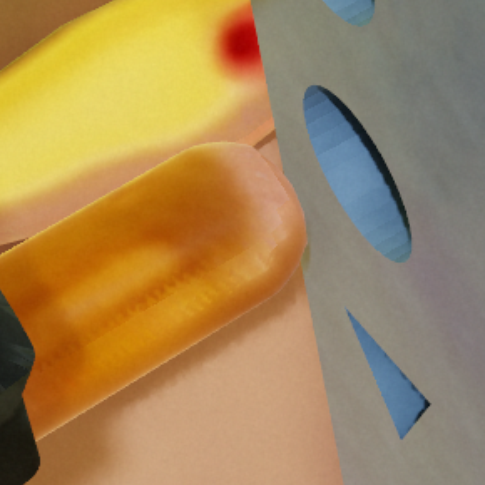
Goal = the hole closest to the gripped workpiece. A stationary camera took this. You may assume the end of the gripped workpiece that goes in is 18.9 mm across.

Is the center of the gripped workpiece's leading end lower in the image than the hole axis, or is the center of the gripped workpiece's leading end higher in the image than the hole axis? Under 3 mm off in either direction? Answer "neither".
neither
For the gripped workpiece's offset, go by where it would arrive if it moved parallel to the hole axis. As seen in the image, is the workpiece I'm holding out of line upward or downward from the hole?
upward
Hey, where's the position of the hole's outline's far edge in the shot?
(331,187)
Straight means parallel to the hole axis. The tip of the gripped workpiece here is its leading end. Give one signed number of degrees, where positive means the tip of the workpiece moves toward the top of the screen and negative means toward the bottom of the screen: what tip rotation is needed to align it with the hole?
-2
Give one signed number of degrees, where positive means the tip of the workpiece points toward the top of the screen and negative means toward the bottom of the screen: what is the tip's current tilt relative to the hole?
2
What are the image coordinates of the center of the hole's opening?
(356,174)
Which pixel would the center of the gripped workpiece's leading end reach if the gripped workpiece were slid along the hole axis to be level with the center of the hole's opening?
(350,154)
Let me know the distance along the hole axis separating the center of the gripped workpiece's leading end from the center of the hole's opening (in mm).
7.7 mm
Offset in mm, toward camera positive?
1.5 mm
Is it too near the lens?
Yes
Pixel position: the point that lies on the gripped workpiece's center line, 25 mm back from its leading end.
(97,301)
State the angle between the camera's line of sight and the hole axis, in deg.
73°
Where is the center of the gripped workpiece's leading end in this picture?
(291,185)
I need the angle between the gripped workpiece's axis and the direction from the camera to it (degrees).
81°
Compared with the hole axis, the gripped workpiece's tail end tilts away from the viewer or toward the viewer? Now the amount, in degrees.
Away, 7°
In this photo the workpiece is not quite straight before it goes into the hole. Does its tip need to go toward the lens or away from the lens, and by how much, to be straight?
Away from the lens, 7°
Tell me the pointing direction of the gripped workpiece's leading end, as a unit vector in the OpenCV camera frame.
[0.84, -0.50, 0.20]
